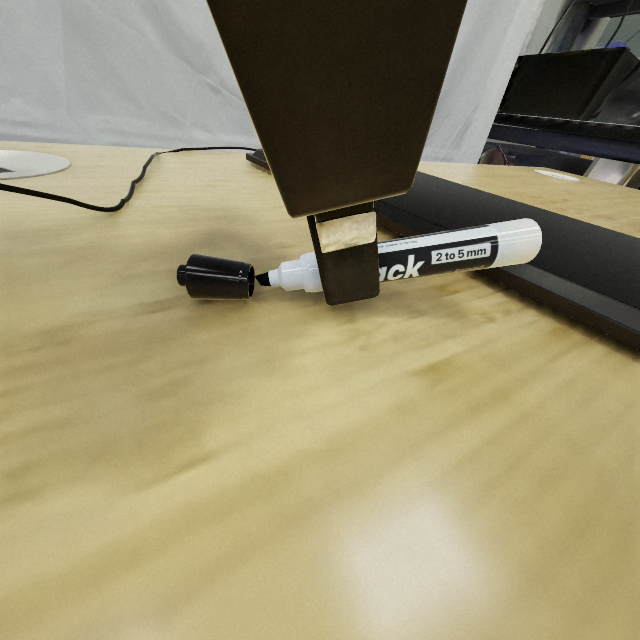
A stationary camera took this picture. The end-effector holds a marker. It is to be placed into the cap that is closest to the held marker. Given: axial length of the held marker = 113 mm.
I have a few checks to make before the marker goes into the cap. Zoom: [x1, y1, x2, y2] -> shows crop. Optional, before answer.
[210, 220, 320, 330]
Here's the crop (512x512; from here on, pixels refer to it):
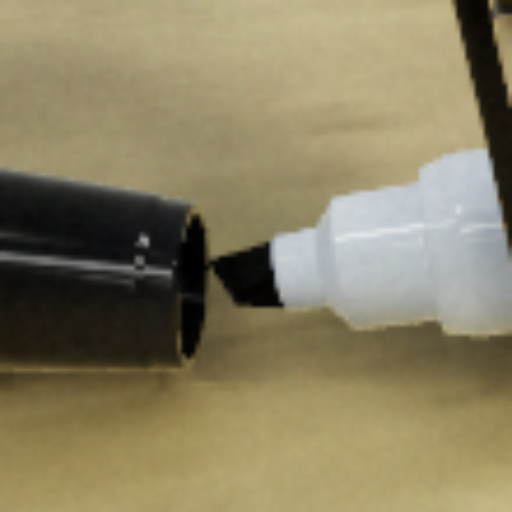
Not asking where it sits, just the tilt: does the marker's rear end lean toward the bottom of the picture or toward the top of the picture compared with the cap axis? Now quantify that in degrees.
up, 13 deg
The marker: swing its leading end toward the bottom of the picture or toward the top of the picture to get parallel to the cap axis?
up
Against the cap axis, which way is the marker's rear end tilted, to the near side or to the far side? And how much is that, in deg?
near side, 5 deg
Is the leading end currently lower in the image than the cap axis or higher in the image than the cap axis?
higher
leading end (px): (209, 277)
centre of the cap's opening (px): (193, 287)
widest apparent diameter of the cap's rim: 145 px
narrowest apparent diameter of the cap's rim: 28 px
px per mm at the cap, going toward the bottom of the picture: 11.2
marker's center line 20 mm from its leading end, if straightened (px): (427, 297)
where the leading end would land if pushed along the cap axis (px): (198, 276)
